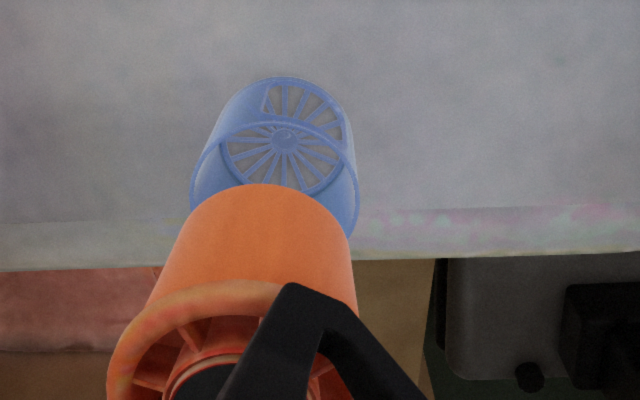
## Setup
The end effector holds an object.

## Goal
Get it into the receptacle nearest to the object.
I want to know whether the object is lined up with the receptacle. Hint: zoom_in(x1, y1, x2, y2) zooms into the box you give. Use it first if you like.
zoom_in(80, 20, 460, 400)
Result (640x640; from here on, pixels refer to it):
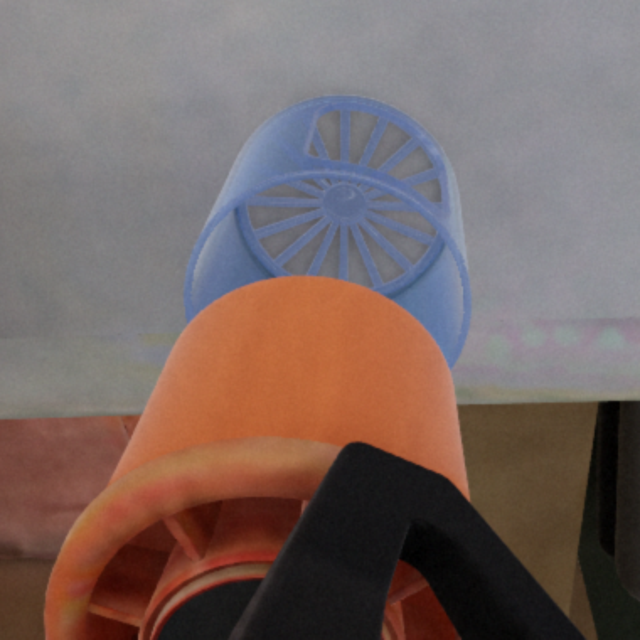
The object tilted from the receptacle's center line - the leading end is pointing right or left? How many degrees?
0.7 degrees left
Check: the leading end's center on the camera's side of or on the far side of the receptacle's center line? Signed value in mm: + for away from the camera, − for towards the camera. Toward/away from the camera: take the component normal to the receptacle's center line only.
2
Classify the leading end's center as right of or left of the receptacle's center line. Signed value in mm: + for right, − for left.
0
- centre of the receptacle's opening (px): (327, 306)
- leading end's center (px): (309, 405)
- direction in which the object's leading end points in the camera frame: [0.00, -0.47, 0.88]
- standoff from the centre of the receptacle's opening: 32 mm
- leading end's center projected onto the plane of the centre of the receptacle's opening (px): (324, 316)
